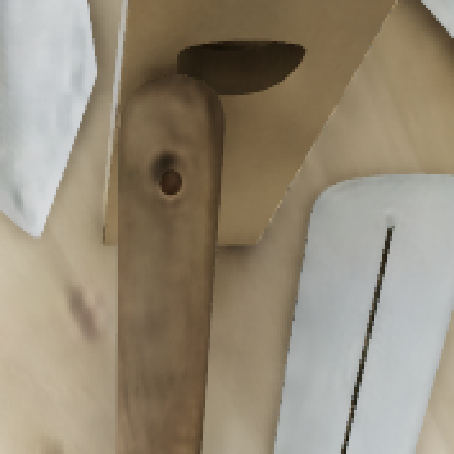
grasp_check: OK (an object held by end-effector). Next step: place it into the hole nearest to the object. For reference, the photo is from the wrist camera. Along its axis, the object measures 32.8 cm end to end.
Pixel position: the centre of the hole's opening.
(236, 69)
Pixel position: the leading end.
(171, 92)
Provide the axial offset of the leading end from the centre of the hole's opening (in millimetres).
2.2
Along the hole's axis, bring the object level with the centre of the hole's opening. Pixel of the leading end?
(171, 82)
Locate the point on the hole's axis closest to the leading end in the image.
(235, 79)
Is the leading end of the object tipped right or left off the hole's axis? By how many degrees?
0°
